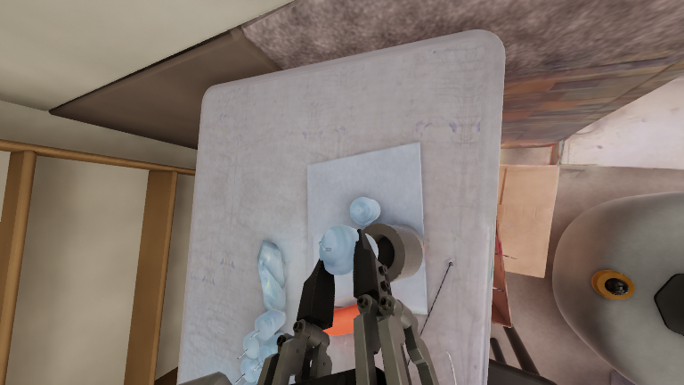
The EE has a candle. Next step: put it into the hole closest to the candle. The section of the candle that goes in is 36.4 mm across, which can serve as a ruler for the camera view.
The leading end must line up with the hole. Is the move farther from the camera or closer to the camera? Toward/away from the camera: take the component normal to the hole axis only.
Farther
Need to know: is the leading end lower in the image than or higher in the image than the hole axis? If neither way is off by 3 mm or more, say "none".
none
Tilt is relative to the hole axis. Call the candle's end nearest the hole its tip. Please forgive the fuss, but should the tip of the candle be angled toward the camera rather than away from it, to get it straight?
Yes
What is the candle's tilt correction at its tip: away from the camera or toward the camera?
The tip needs 7.1° toward the camera.
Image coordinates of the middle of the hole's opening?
(377,252)
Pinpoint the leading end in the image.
(362,251)
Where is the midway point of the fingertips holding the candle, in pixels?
(344,239)
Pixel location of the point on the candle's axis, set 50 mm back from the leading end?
(330,248)
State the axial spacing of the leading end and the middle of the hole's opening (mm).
32.6 mm
